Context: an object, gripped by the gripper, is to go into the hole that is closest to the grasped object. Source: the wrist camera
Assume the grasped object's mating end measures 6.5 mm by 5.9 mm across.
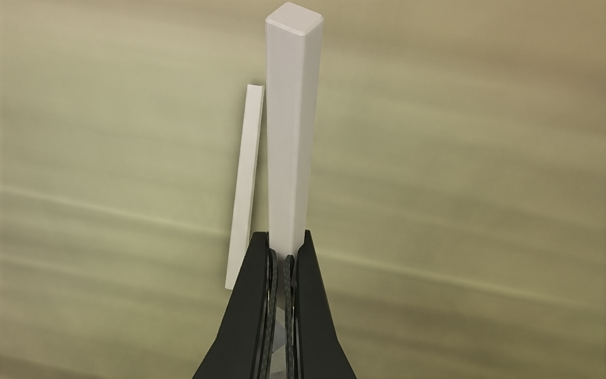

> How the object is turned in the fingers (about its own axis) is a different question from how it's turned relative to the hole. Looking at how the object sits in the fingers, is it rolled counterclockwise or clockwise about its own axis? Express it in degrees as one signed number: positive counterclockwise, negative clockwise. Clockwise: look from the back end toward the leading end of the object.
-32
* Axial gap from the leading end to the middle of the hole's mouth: 28.8 mm
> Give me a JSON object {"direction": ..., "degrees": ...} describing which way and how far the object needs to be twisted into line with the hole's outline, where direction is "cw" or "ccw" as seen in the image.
{"direction": "cw", "degrees": 16}
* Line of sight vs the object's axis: 30°
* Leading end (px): [284, 300]
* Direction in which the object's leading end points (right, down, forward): [-0.04, 0.66, 0.75]
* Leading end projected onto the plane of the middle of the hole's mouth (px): [281, 353]
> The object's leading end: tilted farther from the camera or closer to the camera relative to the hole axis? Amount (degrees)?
3° farther
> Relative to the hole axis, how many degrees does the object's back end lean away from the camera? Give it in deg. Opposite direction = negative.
-3
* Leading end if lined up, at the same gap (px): [267, 280]
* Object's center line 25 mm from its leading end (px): [286, 245]
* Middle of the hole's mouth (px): [266, 335]
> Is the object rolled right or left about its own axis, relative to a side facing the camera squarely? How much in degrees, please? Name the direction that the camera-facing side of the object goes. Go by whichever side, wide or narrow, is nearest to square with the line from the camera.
32° left
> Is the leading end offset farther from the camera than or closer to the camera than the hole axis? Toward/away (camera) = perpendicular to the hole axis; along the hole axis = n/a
Closer
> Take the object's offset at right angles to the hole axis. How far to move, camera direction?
6.2 mm away from the camera.
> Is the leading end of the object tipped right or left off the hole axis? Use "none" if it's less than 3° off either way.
none
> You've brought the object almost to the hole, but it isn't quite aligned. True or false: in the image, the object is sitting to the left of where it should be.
False
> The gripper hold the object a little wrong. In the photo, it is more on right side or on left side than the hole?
Right side
